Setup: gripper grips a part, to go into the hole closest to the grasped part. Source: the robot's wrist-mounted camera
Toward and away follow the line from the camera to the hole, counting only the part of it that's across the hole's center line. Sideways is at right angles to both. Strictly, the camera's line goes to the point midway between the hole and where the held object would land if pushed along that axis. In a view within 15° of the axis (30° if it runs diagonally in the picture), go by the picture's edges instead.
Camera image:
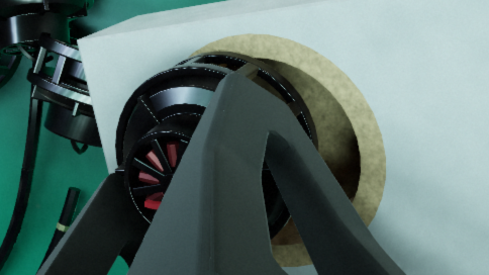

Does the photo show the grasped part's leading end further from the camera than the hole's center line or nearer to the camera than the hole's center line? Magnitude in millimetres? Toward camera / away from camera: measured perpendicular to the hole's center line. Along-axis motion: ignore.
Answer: 3.6 mm further
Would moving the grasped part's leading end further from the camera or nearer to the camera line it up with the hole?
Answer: Nearer
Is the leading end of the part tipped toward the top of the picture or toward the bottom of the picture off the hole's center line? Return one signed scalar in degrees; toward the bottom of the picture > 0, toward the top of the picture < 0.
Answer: -0.7
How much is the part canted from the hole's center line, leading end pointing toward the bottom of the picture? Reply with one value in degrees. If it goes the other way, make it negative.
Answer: -0.7
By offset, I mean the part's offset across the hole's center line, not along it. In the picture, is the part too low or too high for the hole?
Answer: It's too high in the picture.
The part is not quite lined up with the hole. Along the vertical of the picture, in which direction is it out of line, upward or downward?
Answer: Upward
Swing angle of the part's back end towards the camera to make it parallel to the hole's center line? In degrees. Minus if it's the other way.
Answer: -0.3
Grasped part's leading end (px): (229, 140)
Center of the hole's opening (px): (262, 153)
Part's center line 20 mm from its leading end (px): (188, 174)
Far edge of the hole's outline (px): (200, 205)
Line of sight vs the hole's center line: 29.5°
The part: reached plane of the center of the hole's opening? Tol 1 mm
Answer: Yes
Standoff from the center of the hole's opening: 0.7 mm
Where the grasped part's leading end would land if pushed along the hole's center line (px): (230, 139)
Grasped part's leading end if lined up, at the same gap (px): (261, 154)
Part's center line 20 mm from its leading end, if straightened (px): (187, 174)
